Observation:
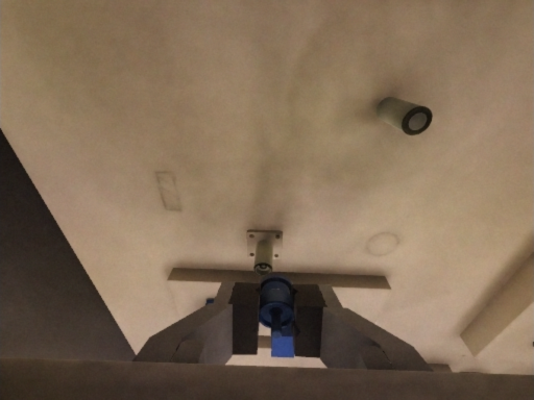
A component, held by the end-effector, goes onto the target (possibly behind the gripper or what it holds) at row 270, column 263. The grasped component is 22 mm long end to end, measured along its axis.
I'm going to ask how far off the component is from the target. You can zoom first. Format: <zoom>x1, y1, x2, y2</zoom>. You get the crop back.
<zoom>180, 250, 320, 390</zoom>
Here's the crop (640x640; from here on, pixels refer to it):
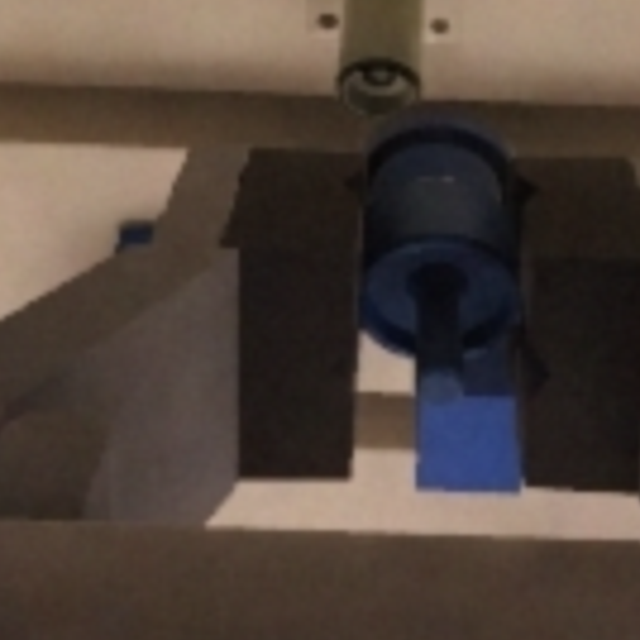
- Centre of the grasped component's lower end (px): (434, 163)
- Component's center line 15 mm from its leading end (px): (438, 303)
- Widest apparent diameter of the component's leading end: 161 px
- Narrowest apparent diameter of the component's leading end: 127 px
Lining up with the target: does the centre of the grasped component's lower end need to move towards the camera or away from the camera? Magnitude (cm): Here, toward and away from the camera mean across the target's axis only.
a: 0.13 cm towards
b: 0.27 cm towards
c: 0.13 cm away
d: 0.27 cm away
a
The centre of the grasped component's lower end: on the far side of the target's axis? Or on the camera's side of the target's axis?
Far side
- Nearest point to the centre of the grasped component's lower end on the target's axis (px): (375, 151)
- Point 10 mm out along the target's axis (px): (373, 185)
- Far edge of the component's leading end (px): (432, 226)
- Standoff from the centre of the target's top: 0.65 cm
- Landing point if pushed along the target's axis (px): (434, 105)
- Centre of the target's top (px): (378, 93)
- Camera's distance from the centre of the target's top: 10.2 cm
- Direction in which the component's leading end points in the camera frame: [0.02, -0.36, 0.93]
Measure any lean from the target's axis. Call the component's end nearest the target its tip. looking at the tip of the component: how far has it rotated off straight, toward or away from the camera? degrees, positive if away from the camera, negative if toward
+11°
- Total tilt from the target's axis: 11 deg
